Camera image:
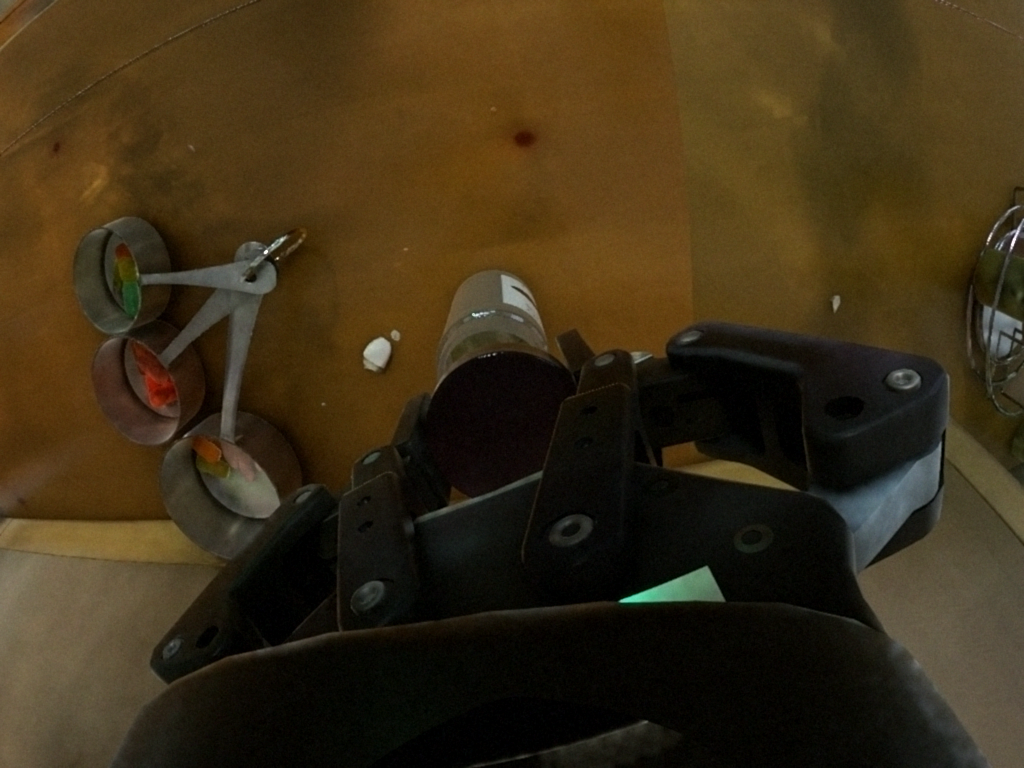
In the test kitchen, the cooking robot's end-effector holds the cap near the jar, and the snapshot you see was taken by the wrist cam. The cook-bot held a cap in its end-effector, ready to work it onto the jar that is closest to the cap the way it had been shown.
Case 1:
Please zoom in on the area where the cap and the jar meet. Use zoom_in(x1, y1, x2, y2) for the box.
zoom_in(330, 250, 620, 540)
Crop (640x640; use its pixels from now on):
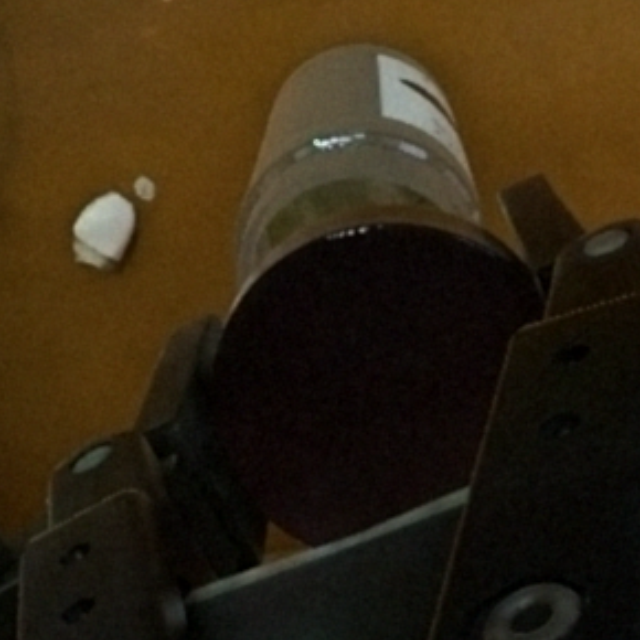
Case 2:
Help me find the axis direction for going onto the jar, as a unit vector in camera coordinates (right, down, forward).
[-0.03, -0.41, 0.91]
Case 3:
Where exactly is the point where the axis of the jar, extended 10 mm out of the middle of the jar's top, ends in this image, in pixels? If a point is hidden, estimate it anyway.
(360, 311)
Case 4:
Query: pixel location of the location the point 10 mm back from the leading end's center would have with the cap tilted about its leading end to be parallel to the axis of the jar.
(395, 412)
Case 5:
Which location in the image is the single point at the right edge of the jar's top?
(486, 280)
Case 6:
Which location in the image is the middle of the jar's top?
(360, 283)
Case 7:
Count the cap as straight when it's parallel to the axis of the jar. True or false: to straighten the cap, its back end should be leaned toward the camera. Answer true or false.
false
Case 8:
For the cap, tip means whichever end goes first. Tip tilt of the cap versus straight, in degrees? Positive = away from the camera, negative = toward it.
+9°
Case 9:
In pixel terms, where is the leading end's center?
(392, 372)
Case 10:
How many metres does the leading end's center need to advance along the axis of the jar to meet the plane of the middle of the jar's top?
0.030 m
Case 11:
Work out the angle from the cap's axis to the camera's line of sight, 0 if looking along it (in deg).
20
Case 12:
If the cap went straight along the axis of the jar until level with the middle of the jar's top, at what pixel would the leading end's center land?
(387, 279)
